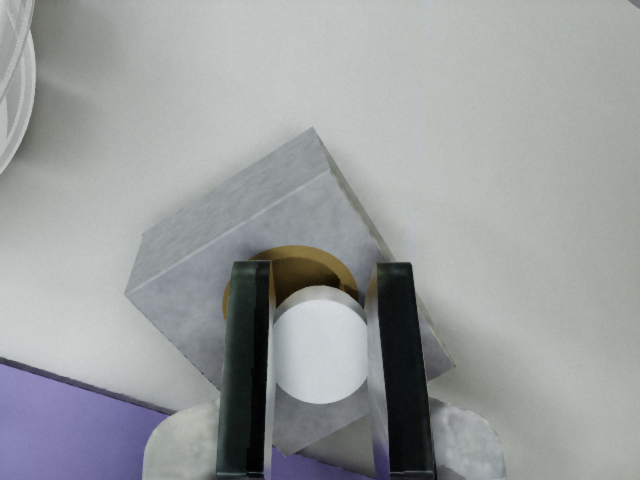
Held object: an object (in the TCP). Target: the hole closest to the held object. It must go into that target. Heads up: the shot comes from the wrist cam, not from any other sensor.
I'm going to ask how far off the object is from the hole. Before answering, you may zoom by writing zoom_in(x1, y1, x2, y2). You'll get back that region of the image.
zoom_in(160, 190, 450, 480)
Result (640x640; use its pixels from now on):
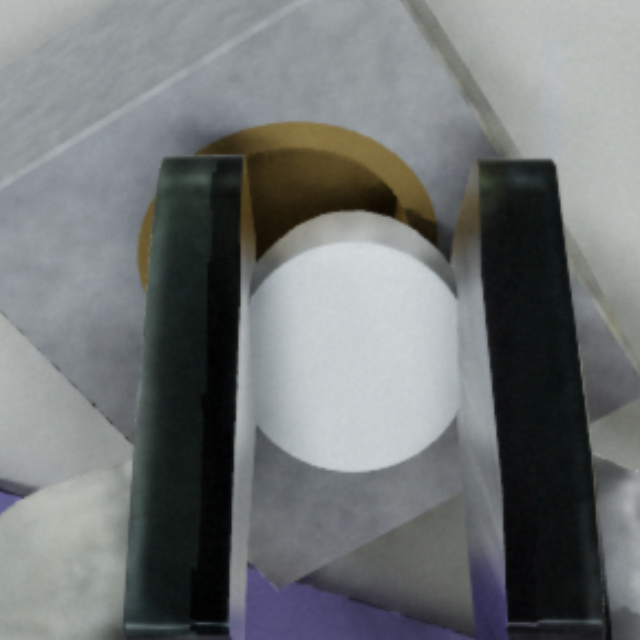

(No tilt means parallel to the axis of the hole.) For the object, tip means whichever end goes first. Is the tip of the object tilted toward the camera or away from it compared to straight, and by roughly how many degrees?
Away from the camera, 21°

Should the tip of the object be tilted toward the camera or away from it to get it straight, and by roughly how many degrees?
Toward the camera, 21°

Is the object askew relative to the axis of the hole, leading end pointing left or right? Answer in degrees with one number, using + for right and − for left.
+4

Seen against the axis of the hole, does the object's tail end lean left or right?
Left

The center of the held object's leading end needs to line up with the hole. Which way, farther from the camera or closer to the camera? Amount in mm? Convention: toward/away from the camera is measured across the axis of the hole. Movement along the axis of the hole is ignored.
4.5 mm closer

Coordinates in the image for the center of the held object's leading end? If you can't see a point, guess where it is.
[352, 312]

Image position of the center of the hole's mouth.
[290, 253]

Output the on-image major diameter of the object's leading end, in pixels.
210

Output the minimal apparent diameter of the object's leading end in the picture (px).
202

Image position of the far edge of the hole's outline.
[308, 347]

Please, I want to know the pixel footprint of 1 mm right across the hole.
10.0

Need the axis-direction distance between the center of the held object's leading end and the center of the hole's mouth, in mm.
5.5

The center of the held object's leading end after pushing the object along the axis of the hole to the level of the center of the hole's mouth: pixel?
[345, 279]

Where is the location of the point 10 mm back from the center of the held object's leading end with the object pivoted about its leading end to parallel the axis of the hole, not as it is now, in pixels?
[366, 380]
